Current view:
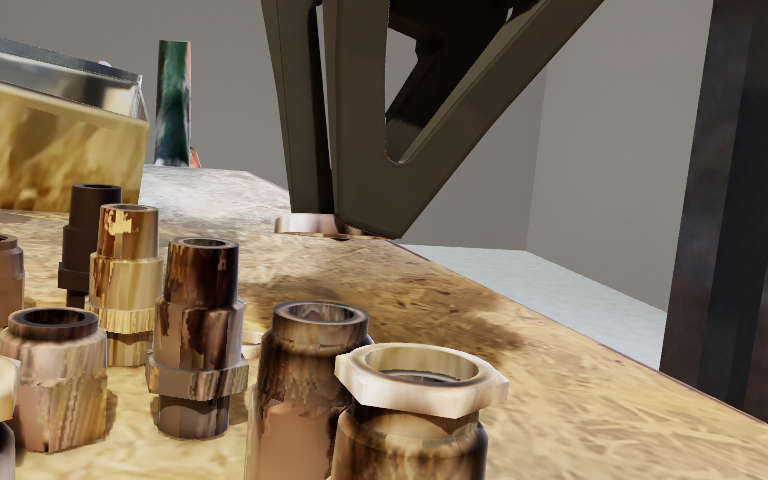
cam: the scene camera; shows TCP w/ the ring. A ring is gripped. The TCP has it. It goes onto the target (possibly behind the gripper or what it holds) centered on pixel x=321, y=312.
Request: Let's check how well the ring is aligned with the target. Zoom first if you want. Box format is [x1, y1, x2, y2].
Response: [190, 180, 390, 380]
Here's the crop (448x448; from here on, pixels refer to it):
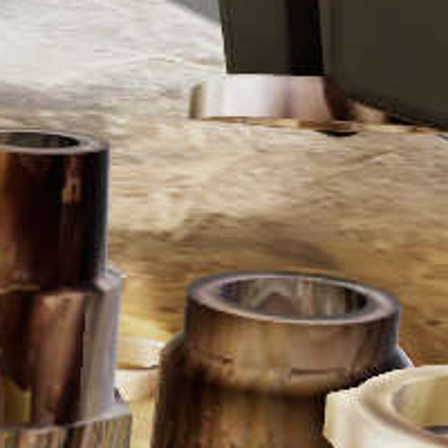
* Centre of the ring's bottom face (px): (329, 125)
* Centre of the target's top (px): (293, 295)
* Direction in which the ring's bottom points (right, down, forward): [-0.05, 1.00, -0.04]
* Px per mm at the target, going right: 10.2
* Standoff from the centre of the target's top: 16.5 mm
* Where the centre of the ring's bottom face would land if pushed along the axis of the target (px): (315, 287)
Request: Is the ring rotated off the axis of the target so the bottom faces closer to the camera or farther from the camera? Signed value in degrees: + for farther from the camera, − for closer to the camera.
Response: -11
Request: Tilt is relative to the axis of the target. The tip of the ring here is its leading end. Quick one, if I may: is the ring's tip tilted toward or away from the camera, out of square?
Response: Toward
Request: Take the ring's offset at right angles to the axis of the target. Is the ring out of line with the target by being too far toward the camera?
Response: No
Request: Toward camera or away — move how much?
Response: 4.3 mm toward the camera.
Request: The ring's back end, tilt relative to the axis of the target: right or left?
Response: Left
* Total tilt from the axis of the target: 11°
